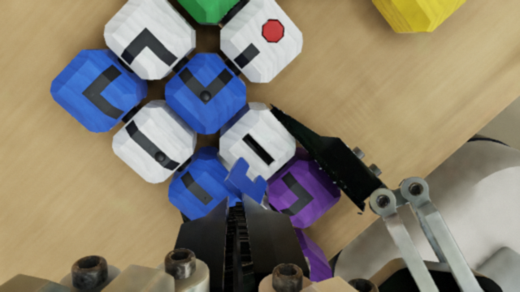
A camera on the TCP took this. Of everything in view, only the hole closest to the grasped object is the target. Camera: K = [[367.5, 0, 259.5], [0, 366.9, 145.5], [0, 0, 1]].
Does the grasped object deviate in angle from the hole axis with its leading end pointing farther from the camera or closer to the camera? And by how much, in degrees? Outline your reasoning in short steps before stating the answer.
Leading end at (253, 169)
20 mm back along its center line: (242, 193)
If it were straight, that would be at (256, 187)
The difference has a component of 2.7 px farther from the camera
At about 2.55 px/mm, that's 2.7 / 2.55 = 1.1 mm
Its back end leans asin(1.1 / 20) = 3° that way, so its leading end points closer to the camera
Answer: Closer, 3°
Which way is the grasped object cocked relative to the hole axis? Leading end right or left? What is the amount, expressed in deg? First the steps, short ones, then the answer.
Leading end at (253, 169)
20 mm back along its center line: (242, 193)
If it were straight, that would be at (256, 187)
The difference has a component of 15.1 px left
At about 2.76 px/mm, that's 15.1 / 2.76 = 5.5 mm
Its back end leans asin(5.5 / 20) = 16° that way, so its leading end points right
Answer: Right, 16°
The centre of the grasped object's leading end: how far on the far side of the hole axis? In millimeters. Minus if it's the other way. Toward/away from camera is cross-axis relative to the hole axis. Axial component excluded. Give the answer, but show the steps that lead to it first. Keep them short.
Leading end at (253, 169), hole at (258, 150)
Gap along the axis ≈ 8.1 mm
Pushed straight in, it lands at (252, 163)
Its miss has a component of 11.4 px farther from the camera
Scale that way ≈ 2.2 px/mm
Offset = 11.4 / 2.2 = 5.2 mm
Answer: 5.2
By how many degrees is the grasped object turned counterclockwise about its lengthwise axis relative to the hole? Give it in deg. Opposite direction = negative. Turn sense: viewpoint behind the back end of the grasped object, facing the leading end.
1
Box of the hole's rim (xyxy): [241, 133, 274, 166]
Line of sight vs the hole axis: 17°
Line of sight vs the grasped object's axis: 28°
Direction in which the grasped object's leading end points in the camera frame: [0.18, -0.37, 0.91]
